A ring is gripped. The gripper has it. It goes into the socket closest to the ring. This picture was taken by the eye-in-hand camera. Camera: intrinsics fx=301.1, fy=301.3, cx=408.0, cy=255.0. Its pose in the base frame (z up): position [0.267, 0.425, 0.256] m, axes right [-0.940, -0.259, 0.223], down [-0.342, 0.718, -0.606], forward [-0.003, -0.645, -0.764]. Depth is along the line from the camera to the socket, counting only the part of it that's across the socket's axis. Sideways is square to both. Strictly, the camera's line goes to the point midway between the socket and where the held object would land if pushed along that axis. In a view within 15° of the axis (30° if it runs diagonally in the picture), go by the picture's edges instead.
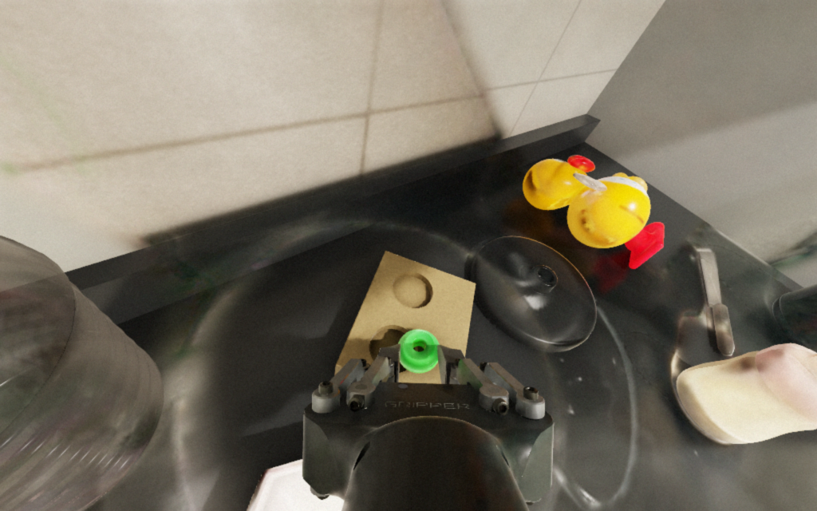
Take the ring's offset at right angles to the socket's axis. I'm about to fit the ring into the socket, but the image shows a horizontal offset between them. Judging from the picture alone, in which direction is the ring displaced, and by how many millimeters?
Right, 17.8 mm.
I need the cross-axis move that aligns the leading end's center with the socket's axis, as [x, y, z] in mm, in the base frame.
[18.6, 1.1, 0.0]
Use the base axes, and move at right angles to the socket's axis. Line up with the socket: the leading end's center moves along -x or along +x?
+x
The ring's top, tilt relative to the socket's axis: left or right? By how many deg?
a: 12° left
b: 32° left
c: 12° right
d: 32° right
a
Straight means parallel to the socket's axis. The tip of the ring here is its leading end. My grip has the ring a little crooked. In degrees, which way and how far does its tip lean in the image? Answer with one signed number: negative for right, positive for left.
-12°
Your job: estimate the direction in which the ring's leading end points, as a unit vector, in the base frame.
[-0.21, -0.01, -0.98]
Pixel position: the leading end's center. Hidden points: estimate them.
[418, 352]
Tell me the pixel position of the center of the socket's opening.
[394, 347]
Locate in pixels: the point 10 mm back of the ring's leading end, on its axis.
[419, 346]
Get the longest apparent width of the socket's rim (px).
49 px
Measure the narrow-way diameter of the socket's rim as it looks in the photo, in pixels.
47 px
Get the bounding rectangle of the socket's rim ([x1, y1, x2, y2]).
[369, 324, 417, 373]
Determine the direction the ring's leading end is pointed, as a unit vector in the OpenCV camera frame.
[-0.01, 0.65, 0.76]
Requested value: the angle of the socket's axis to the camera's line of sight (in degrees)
24°
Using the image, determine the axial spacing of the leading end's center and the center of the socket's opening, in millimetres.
5.4 mm
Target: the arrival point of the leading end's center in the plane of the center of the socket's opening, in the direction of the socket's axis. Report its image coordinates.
[416, 354]
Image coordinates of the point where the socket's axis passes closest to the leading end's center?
[395, 345]
